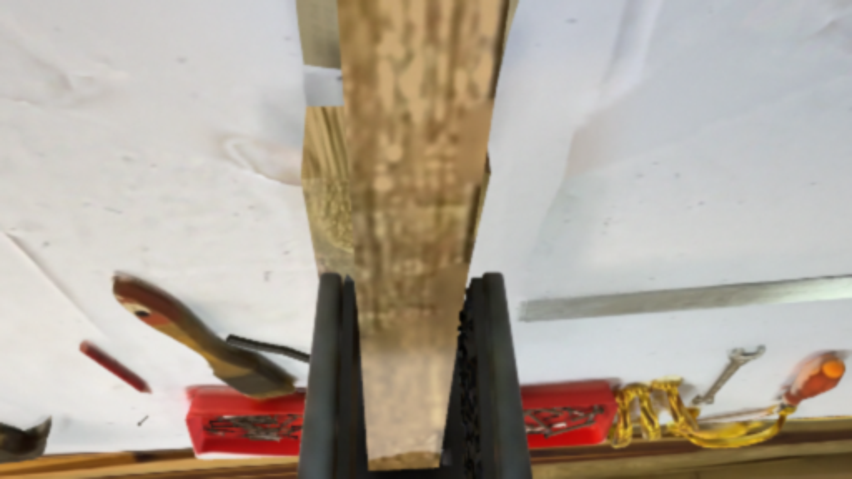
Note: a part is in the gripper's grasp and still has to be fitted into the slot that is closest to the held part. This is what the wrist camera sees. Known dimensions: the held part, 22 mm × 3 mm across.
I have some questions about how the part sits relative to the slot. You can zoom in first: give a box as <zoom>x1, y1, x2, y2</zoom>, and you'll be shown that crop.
<zoom>320, 309, 490, 479</zoom>
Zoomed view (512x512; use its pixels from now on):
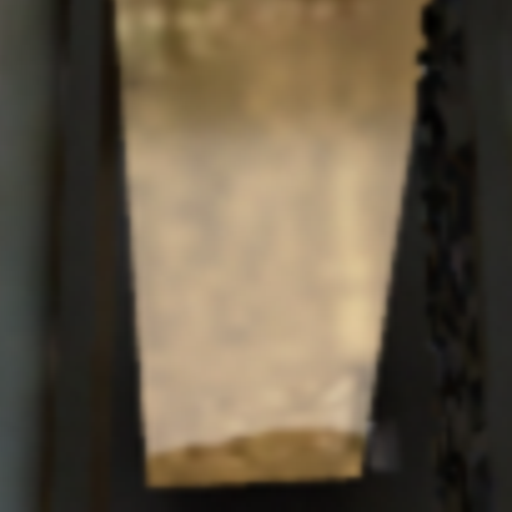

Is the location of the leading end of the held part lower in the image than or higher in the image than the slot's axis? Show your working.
Leading end at (253, 467), slot at (271, 449)
Gap along the axis ≈ 2.2 mm
Pushed straight in, it lands at (253, 473)
Its miss has a component of 24.2 px toward the bottom of the picture
Scale that way ≈ 9.69 px/mm
Offset = 24.2 / 9.69 = 2.5 mm
Answer: lower

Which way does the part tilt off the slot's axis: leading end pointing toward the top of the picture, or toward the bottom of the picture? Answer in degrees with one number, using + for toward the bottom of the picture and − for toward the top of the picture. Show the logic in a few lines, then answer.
Leading end at (253, 467)
50 mm back along its center line: (263, 244)
If it were straight, that would be at (262, 317)
The difference has a component of 73.8 px toward the top of the picture
At about 11.61 px/mm, that's 73.8 / 11.61 = 6.4 mm
Its tail end leans asin(6.4 / 50) = 7° that way, so its leading end points toward the bottom of the picture
Answer: 7

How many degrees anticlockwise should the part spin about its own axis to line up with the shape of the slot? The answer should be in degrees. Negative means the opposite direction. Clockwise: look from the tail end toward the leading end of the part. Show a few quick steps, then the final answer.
Across its leading end, its midline runs from (148, 473) to (358, 462)
Matched to the slot, that would run from (148, 471) to (358, 464)
So it's rolled about 1° anticlockwise
Answer: -1

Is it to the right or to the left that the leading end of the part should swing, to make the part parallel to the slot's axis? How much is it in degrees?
0°

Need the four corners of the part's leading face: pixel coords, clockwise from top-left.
(147, 458), (357, 448), (359, 476), (148, 487)

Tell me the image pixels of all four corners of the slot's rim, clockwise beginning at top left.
(158, 429), (381, 421), (384, 468), (158, 477)

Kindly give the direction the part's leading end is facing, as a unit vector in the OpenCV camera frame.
[-0.04, 0.64, 0.76]

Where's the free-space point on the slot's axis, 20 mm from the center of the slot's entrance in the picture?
(275, 396)

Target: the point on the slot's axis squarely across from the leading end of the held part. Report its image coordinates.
(271, 443)

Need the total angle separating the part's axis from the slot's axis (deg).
7°

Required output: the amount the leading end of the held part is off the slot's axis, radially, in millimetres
3.1 mm
